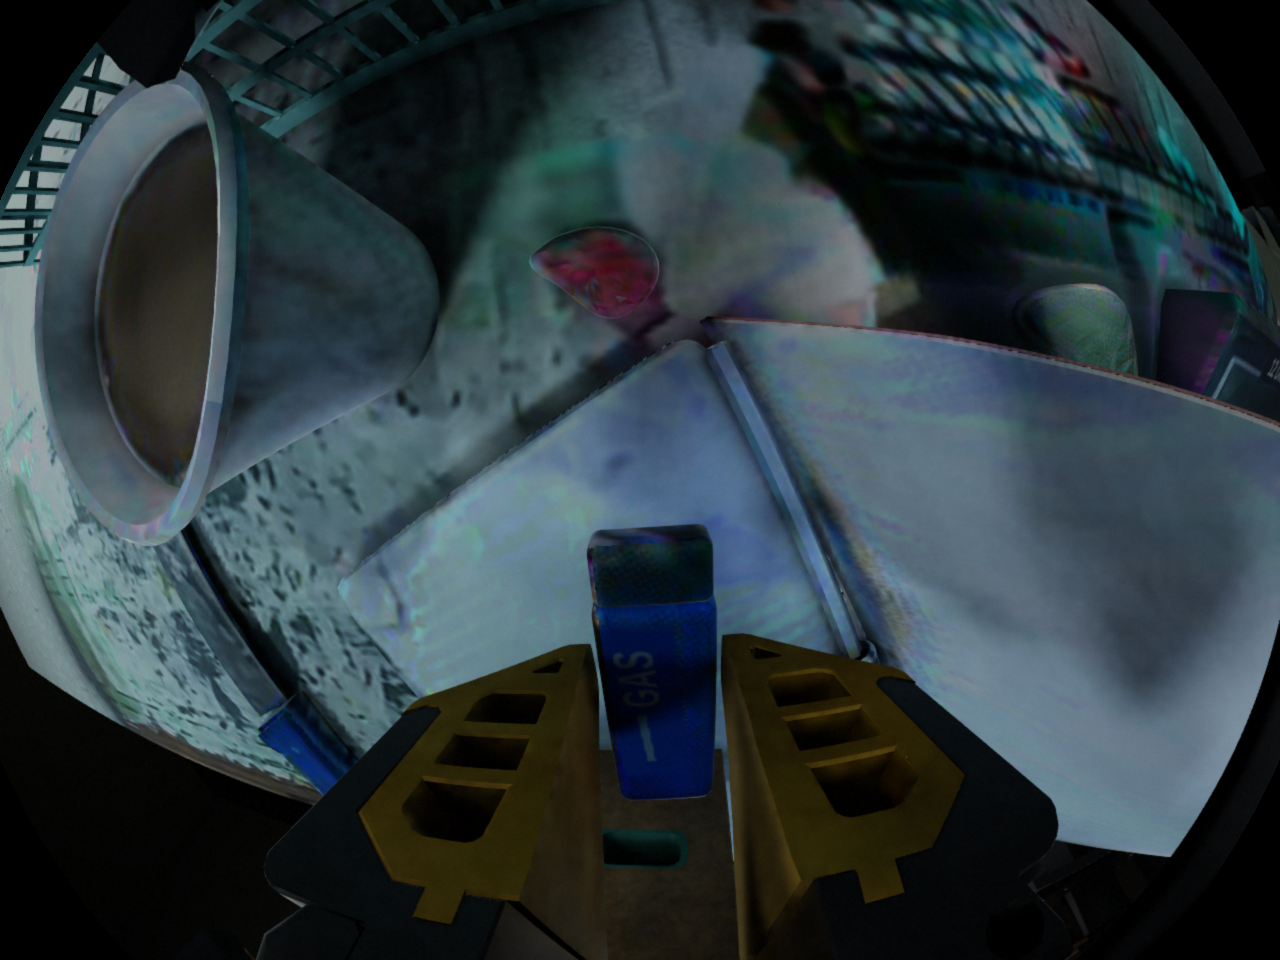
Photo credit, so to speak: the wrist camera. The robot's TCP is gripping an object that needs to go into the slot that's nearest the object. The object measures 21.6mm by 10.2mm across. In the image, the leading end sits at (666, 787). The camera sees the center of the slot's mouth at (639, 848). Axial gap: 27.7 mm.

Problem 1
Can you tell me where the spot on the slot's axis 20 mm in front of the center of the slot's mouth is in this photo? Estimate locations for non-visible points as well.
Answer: (634, 812)
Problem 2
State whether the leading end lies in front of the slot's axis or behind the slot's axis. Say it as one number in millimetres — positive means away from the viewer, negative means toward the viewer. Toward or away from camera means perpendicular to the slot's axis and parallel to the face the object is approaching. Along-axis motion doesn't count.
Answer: 2
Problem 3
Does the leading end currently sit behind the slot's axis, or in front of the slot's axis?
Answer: behind
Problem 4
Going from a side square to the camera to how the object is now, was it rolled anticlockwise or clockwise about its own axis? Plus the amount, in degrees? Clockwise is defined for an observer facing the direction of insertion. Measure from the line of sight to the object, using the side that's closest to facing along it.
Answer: clockwise, 1°
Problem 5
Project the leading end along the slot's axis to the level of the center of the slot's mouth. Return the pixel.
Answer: (667, 841)
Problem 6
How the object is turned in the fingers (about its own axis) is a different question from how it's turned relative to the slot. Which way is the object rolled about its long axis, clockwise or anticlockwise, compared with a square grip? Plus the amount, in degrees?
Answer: 0°
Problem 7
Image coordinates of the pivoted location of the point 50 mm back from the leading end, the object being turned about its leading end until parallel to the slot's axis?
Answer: (661, 619)
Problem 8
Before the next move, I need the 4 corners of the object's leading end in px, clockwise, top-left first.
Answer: (623, 774), (708, 769), (711, 799), (621, 804)
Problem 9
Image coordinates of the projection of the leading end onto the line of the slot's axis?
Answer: (633, 795)
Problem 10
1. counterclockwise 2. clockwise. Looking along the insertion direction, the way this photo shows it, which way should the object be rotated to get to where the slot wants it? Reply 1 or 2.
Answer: 2
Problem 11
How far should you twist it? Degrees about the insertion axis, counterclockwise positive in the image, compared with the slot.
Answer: -2
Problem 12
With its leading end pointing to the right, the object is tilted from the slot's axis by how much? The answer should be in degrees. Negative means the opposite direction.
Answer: 1
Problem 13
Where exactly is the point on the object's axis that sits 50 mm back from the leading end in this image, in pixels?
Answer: (654, 619)
